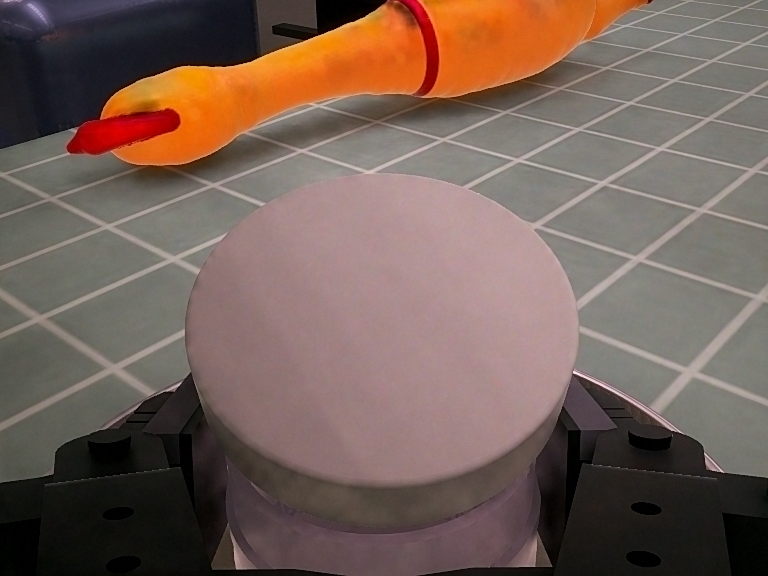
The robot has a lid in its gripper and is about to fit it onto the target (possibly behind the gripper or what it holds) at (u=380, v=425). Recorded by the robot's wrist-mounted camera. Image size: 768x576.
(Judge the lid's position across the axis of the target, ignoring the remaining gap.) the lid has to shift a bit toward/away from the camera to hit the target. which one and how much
toward, 4 mm

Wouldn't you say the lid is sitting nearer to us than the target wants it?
No

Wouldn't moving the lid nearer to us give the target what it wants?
Yes

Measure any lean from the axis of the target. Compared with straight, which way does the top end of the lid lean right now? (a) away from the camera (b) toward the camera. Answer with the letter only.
b
